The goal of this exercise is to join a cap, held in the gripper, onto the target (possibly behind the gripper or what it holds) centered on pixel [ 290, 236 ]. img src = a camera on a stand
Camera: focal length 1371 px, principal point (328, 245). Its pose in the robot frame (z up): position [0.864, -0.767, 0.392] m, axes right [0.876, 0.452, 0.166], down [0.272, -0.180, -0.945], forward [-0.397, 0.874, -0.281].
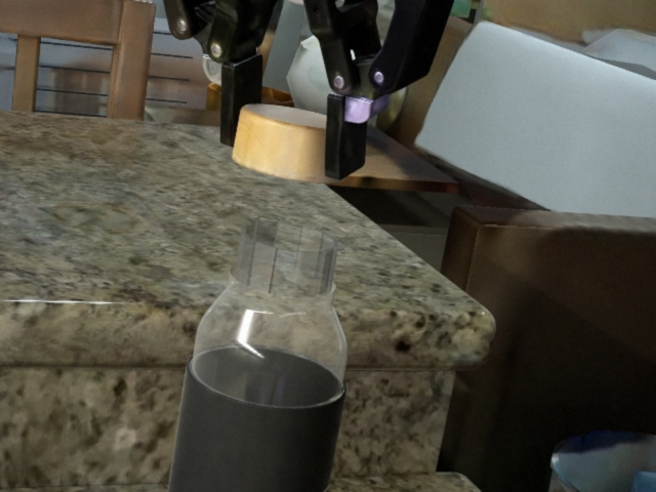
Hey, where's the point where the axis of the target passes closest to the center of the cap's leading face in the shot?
(300, 174)
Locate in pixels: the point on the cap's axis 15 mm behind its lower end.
(294, 135)
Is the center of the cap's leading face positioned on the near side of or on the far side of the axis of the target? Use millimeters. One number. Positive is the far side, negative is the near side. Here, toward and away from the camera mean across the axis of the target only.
6.6
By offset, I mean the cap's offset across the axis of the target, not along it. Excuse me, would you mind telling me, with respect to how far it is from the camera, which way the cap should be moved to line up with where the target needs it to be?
Nearer the camera
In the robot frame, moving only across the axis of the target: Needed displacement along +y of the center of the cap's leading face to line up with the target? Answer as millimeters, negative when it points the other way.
-3.5
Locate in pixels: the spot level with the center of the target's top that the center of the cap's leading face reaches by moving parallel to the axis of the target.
(278, 230)
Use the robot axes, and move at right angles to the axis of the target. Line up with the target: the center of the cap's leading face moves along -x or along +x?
+x
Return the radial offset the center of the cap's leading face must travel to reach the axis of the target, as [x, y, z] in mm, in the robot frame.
[7.8, -3.5, 0.0]
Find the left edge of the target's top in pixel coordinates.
(240, 228)
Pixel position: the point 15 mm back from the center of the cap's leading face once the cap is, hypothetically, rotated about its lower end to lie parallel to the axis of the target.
(293, 135)
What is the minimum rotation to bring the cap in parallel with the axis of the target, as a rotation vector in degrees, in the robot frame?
[3, 0, 0]
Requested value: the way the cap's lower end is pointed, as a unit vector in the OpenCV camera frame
[-0.19, 0.95, 0.23]
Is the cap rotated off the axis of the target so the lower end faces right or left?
left
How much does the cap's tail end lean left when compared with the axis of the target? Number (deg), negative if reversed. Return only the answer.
-1.5
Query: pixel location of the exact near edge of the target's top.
(287, 250)
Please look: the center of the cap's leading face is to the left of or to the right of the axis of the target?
left
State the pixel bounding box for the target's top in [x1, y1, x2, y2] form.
[241, 221, 338, 252]
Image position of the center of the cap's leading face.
(288, 169)
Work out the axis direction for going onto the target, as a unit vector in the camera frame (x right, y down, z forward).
[-0.17, 0.95, 0.28]
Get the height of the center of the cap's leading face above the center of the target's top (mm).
27.7
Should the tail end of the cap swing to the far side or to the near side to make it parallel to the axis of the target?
near side
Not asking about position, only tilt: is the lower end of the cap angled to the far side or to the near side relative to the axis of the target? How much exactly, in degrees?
2.9° to the near side
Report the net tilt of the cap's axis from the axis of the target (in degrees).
3.3
